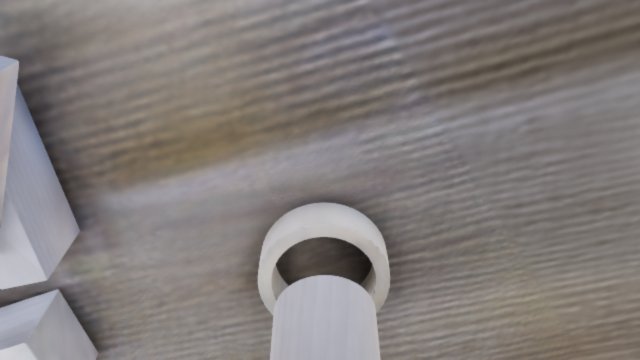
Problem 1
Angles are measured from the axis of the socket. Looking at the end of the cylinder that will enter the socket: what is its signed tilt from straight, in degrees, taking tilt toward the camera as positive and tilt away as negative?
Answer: 7°
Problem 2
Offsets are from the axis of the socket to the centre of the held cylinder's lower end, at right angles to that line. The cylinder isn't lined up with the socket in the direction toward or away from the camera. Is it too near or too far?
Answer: Too far
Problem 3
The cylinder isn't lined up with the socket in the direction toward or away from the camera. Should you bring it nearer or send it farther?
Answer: Nearer
